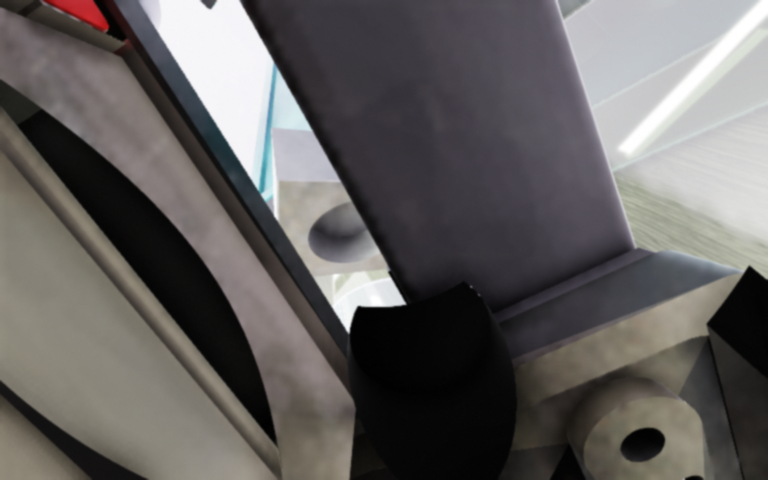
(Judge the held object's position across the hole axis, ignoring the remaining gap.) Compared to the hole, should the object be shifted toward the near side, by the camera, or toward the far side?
Toward the near side, 8.7 mm.
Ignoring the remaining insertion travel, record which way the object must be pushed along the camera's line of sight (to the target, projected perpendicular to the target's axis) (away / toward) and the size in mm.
Toward, 8.7 mm
